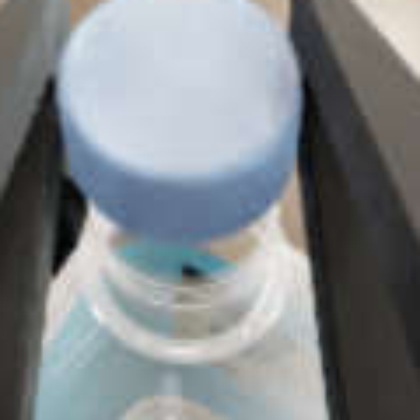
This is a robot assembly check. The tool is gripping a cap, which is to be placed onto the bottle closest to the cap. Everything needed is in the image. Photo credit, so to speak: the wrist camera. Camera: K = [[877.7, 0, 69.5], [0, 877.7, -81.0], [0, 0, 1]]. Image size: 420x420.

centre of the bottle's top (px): (181, 195)
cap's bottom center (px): (179, 137)
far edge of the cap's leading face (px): (177, 44)
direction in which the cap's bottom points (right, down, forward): [0.10, 0.70, 0.71]
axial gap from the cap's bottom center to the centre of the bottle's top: 10.4 mm
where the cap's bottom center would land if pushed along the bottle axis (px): (179, 180)
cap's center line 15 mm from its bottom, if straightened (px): (177, 65)
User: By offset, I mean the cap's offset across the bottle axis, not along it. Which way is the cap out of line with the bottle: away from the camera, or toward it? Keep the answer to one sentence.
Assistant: It is out of line away from the camera.
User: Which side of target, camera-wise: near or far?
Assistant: Far.
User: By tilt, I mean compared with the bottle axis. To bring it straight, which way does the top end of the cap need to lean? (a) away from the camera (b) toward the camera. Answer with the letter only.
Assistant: a
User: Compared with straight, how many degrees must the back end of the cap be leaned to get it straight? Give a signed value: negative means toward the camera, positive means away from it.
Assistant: +5°
